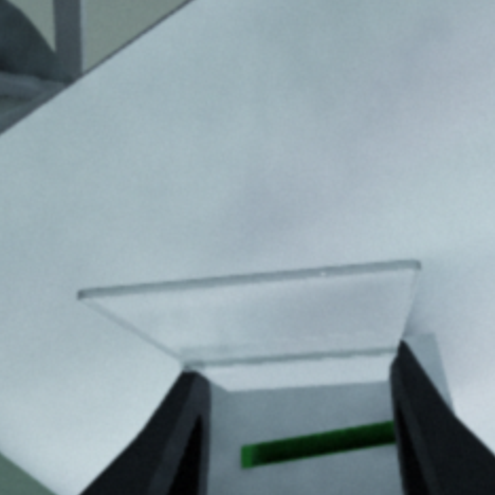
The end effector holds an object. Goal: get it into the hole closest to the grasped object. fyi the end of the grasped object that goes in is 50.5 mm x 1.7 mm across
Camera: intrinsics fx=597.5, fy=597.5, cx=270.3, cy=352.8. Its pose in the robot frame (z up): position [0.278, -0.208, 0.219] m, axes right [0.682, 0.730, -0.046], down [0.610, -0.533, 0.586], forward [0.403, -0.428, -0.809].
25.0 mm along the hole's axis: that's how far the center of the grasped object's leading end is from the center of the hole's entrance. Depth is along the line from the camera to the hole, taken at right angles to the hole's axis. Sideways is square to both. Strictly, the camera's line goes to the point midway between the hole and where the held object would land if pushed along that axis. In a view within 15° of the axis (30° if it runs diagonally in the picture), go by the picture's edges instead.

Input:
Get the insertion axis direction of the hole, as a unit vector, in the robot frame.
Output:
[0.81, -0.43, -0.41]
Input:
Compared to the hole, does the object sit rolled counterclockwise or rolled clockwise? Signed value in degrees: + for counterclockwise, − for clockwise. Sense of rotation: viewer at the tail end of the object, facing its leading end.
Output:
-5
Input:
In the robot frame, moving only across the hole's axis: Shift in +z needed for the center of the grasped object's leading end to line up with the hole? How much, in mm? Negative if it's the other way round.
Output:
9.9
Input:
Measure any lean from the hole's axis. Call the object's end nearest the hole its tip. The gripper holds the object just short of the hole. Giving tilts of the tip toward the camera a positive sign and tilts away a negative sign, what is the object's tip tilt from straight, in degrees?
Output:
-20°
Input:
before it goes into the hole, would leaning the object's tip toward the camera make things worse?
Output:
no
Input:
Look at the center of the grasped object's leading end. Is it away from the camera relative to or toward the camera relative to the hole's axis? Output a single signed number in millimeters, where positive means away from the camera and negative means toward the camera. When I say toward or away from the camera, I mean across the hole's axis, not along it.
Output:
10.9
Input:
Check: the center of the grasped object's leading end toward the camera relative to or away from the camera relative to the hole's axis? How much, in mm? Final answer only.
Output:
Away, 10.9 mm
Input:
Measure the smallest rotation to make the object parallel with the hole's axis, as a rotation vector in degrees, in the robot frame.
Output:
[-7, -18, 4]
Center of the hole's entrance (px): (330, 442)
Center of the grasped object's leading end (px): (306, 383)
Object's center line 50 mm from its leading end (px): (288, 354)
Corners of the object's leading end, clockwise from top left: (230, 386), (385, 376), (386, 381), (230, 391)
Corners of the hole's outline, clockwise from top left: (250, 445), (410, 418), (415, 439), (252, 466)
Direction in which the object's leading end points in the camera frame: [0.15, 0.19, 0.97]
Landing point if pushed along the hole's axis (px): (321, 415)
